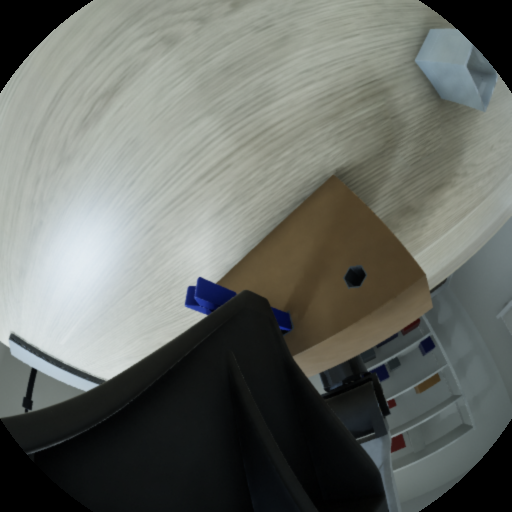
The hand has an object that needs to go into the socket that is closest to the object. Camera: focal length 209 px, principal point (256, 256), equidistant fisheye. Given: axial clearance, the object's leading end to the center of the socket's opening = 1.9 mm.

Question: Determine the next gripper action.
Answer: Twist the object 9 deg anticlockwise, as seen from its rear end. Shift the object 2 mm away from the viewer. Then guide it straight in.
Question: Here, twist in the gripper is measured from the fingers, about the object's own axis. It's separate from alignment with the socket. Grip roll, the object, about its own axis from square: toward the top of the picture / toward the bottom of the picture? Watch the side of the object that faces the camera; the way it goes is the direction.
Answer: Down
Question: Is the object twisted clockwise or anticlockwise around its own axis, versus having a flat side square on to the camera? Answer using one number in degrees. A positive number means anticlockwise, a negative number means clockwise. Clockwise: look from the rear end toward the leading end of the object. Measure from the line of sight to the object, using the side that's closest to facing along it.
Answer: 32
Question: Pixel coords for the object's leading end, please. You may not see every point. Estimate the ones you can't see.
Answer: (281, 325)
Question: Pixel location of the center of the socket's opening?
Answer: (280, 325)
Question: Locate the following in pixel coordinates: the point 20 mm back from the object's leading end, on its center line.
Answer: (247, 313)
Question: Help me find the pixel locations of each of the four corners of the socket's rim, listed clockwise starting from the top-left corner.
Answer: (270, 322), (288, 311), (292, 329), (273, 340)
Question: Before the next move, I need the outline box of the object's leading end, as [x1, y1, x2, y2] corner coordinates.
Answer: [272, 313, 291, 336]
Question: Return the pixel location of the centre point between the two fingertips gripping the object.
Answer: (243, 303)
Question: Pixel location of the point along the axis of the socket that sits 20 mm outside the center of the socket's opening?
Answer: (247, 315)
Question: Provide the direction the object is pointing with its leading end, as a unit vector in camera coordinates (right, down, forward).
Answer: [0.73, 0.43, 0.53]
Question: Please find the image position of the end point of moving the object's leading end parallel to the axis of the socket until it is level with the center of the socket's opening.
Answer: (284, 326)
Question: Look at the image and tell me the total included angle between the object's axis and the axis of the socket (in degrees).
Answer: 1
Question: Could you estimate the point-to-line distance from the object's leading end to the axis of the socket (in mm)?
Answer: 2
